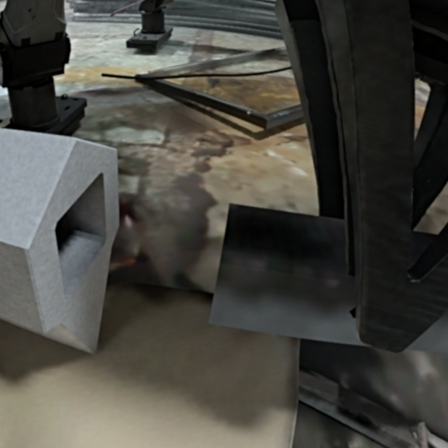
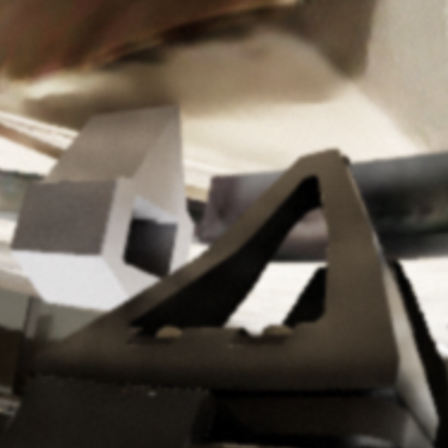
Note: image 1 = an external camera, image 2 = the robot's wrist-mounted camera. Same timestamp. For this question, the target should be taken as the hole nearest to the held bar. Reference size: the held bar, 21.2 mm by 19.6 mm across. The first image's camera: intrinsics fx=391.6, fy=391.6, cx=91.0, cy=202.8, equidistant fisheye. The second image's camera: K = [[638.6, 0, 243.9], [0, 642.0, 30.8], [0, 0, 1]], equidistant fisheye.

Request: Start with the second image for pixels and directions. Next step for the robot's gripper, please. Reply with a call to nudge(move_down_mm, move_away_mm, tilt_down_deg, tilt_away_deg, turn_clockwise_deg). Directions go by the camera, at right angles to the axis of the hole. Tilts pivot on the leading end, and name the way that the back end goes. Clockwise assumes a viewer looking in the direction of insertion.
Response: nudge(5.5, 4.2, 0, 4, -1)
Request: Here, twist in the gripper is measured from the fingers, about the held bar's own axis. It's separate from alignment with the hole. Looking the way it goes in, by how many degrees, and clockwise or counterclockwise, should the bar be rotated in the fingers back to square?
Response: It should be rotated 21° clockwise back to square.
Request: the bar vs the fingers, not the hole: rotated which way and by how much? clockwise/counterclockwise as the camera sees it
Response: counterclockwise, 21°
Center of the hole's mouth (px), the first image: (84, 234)
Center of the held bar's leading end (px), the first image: (220, 262)
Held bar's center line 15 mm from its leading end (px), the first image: (284, 272)
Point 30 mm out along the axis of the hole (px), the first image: (215, 265)
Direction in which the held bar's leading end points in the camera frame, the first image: [-0.93, -0.14, 0.35]
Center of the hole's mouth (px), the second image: (152, 239)
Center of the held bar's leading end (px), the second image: (227, 220)
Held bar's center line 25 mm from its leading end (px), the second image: (305, 217)
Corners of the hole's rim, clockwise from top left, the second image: (136, 194), (179, 219), (167, 282), (121, 262)
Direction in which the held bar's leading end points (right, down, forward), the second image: [-0.82, 0.19, 0.54]
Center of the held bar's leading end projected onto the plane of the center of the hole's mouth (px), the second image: (143, 221)
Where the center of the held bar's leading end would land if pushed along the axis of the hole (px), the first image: (96, 233)
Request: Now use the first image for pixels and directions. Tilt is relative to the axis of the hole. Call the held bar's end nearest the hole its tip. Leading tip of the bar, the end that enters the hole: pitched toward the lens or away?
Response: Toward the lens
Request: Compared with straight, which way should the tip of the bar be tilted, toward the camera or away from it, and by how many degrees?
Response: Away from the camera, 2°
